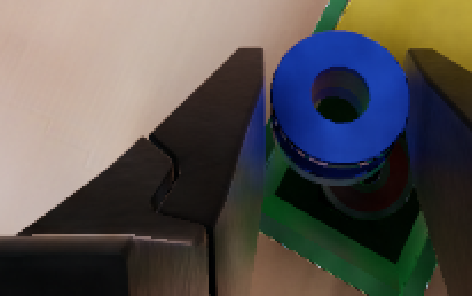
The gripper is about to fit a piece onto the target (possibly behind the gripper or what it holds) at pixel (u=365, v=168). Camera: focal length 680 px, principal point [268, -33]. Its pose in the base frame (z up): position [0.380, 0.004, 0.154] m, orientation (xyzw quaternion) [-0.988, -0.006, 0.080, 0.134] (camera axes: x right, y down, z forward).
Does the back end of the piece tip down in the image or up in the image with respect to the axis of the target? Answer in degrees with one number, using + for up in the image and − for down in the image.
13
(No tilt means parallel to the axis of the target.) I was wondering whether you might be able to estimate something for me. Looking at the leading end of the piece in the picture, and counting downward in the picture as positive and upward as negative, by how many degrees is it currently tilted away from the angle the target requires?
+13°
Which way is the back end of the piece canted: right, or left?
It's canted right.
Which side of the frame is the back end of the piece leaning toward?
Right
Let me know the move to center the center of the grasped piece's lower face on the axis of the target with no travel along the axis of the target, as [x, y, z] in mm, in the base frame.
[4.6, -7.2, 0.0]
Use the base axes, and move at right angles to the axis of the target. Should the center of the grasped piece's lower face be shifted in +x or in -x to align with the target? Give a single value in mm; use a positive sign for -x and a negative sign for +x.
-4.6
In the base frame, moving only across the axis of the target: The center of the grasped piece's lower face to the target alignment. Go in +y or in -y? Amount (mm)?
7.2 mm -y
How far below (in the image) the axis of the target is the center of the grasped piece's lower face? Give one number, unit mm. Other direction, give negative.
-7.4
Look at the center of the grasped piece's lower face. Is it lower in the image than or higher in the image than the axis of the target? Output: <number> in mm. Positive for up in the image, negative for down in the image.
7.4
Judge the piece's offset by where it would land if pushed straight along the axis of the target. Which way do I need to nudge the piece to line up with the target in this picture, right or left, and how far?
Right, 4.4 mm
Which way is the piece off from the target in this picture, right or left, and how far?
Left, 4.4 mm
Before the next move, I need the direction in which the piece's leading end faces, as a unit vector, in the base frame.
[-0.13, -0.24, -0.96]
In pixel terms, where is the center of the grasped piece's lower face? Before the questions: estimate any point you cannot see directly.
[333, 122]
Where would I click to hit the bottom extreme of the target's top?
[367, 220]
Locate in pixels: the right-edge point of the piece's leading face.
[396, 124]
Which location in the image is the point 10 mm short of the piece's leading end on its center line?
[338, 102]
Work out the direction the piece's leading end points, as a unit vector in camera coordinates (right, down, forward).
[0.02, 0.49, 0.87]
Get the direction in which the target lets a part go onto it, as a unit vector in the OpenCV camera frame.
[0.16, 0.27, 0.95]
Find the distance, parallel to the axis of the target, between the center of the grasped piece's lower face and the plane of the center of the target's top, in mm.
Hard to tell from nearly end-on: about 14 to 28 mm. A side view would help.
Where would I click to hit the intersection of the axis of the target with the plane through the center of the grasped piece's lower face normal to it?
[362, 170]
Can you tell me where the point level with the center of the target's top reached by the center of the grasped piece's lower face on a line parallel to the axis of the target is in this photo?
[342, 128]
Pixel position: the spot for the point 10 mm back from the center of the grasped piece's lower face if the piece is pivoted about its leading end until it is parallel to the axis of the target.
[329, 118]
